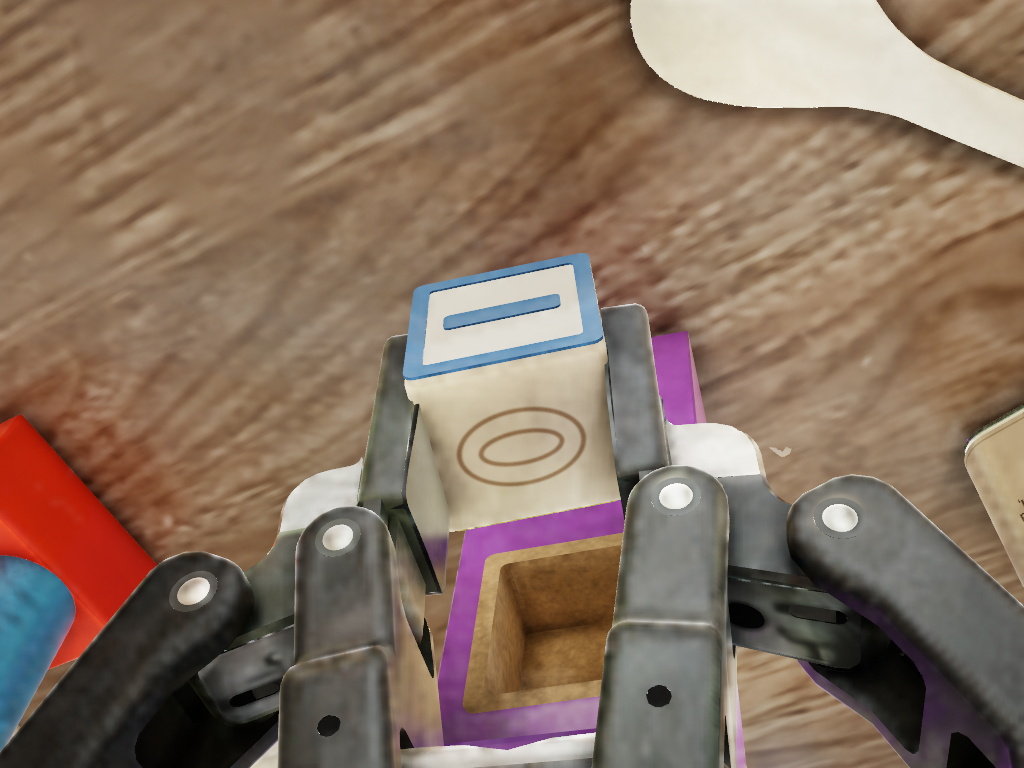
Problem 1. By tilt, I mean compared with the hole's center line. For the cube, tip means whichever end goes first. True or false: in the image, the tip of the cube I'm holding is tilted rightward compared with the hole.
False
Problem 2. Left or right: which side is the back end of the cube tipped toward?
Right
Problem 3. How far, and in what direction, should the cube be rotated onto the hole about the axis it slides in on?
6 degrees clockwise
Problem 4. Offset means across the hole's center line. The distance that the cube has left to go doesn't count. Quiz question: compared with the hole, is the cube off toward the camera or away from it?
Away from it
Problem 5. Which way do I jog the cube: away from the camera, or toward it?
toward
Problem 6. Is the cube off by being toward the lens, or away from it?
Away from the lens, 11.2 mm.
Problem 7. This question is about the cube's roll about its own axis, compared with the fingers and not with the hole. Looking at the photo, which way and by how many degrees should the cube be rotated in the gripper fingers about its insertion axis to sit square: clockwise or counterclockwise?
clockwise, 3°
